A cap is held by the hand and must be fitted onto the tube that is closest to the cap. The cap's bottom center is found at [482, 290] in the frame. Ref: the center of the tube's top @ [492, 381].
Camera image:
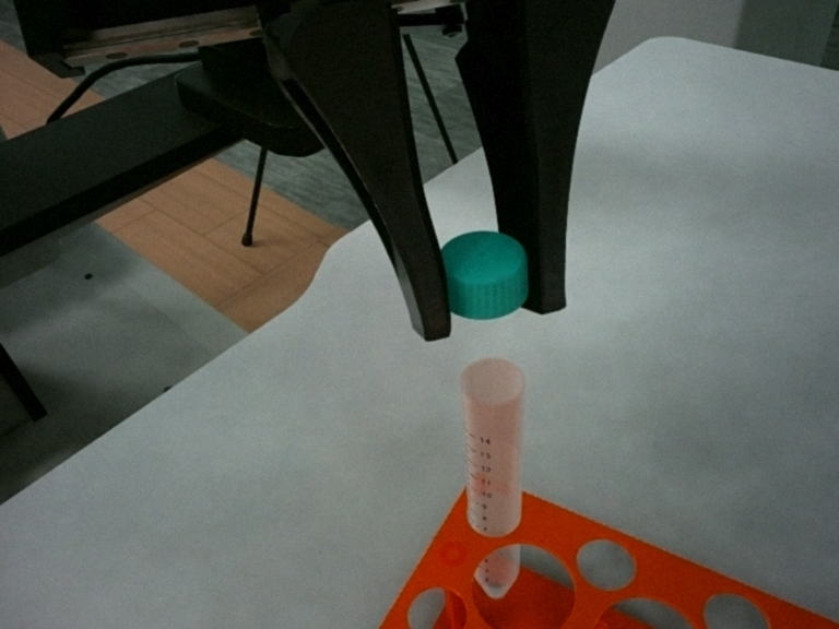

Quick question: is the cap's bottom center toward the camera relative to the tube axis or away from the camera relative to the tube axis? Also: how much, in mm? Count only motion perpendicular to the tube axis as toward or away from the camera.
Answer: 4 mm away

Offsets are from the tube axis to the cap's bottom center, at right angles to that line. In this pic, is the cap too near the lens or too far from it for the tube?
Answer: Too far
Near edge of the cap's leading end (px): [483, 320]
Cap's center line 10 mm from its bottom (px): [482, 256]
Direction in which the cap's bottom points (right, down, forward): [0.08, 0.75, 0.65]
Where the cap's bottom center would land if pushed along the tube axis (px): [485, 369]
